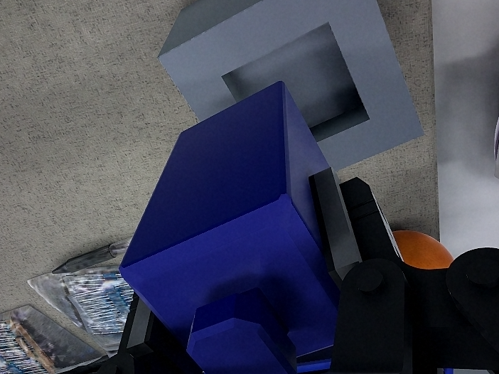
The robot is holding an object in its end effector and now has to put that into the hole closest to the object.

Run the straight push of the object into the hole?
No. Tilt the object's tail end 5.6° away from the viewer, pivoting on its leading end. Shift the object 18.5 mm to the right and 5.5 mm toward the viewer. Then guide it straight in.

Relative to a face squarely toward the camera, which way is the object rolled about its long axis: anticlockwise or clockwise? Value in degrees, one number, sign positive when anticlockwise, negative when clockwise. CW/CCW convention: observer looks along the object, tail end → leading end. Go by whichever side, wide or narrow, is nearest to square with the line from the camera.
32.8
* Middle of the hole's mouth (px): (297, 98)
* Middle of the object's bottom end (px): (257, 154)
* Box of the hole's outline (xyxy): [220, 20, 370, 162]
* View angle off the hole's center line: 25.4°
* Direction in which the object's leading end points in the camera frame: [0.06, -0.48, 0.88]
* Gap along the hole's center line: 34.2 mm
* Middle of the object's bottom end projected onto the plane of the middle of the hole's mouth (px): (257, 114)
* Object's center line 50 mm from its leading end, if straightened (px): (259, 244)
